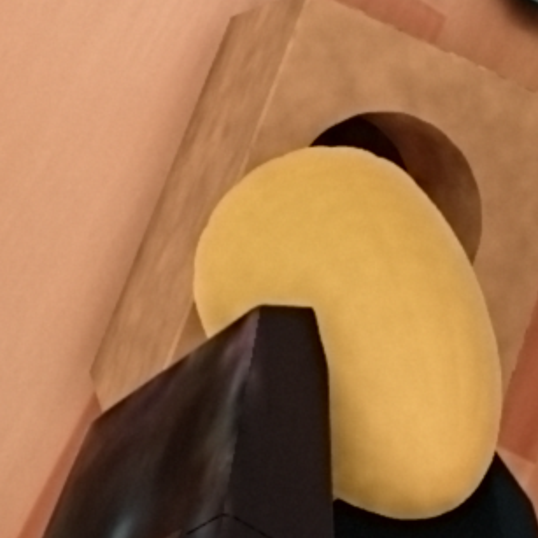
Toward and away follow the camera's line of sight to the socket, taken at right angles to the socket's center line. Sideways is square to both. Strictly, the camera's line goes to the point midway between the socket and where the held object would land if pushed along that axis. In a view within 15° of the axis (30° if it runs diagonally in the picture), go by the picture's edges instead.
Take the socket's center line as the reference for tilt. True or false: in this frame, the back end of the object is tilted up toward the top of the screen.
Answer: False
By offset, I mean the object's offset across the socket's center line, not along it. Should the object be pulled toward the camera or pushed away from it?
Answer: pushed
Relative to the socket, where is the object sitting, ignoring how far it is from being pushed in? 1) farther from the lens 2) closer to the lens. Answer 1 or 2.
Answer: 2
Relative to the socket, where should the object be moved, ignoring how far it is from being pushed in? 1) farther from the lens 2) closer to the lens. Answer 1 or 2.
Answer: 1
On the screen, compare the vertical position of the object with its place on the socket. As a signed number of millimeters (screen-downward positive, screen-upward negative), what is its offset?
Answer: +8.9 mm
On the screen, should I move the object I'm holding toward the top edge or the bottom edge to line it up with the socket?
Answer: top
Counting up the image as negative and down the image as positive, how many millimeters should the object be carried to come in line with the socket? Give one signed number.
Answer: -8.9 mm
